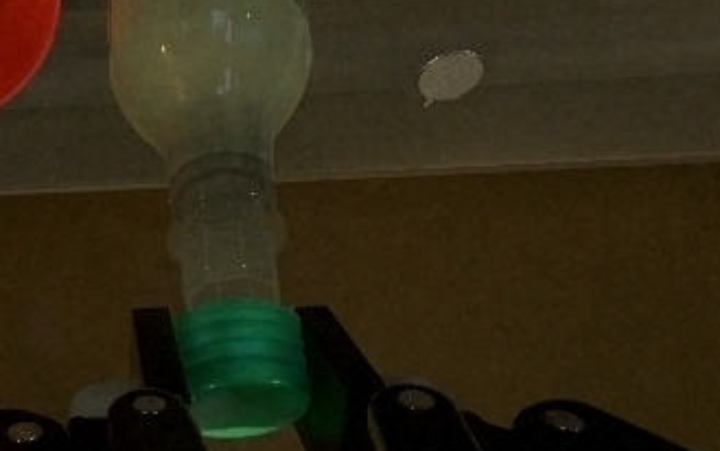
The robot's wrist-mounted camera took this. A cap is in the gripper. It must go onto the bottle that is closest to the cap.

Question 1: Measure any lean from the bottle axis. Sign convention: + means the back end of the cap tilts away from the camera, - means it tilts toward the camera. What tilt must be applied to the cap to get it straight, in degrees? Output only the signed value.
-2
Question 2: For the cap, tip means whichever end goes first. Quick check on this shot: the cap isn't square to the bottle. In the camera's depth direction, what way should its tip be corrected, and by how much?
Away from the camera, 2°
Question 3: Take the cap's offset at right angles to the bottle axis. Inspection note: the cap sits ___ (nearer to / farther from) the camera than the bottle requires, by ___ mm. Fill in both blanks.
Nearer to, 11 mm
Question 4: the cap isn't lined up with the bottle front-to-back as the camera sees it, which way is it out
forward, toward the camera
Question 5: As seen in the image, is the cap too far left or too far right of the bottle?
Too far left
